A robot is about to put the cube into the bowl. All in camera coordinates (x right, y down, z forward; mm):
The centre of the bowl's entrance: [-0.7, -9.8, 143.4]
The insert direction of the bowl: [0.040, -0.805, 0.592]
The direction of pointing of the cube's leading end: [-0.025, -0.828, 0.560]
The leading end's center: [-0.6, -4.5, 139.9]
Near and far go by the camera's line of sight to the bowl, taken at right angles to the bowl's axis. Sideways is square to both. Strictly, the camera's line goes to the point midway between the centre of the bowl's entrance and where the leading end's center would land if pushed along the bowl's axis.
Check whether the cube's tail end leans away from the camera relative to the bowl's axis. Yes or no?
yes
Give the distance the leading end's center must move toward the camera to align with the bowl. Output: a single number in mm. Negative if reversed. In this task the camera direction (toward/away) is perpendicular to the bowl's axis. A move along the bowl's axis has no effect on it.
0
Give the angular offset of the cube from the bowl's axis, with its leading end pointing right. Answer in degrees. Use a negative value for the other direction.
-3.8
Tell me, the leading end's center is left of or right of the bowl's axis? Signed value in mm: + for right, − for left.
0
